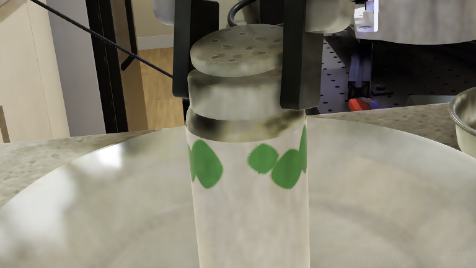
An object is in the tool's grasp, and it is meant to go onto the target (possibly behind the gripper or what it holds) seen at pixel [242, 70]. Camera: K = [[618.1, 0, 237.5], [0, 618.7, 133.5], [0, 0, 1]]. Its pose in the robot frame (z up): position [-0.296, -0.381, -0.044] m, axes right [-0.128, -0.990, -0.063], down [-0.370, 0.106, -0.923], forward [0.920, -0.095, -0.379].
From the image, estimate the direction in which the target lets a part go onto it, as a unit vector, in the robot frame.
[0.00, 0.00, -1.00]
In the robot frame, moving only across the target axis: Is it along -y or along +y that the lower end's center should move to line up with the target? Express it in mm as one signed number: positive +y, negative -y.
1.1
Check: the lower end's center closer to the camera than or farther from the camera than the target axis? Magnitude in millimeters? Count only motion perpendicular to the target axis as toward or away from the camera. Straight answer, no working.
farther, 1.8 mm
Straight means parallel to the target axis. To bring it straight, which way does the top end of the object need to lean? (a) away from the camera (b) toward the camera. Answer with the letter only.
a
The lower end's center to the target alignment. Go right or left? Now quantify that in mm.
left, 0.9 mm
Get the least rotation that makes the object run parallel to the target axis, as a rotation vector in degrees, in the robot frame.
[5, 7, 0]
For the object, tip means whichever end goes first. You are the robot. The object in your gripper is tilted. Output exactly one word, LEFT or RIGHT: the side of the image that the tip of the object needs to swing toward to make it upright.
LEFT
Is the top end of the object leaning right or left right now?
Left
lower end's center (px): [244, 55]
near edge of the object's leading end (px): [246, 77]
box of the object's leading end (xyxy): [191, 35, 296, 78]
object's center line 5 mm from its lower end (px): [242, 42]
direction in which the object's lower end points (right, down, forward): [0.13, 0.86, 0.49]
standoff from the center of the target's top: 5.1 mm
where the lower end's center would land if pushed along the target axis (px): [245, 68]
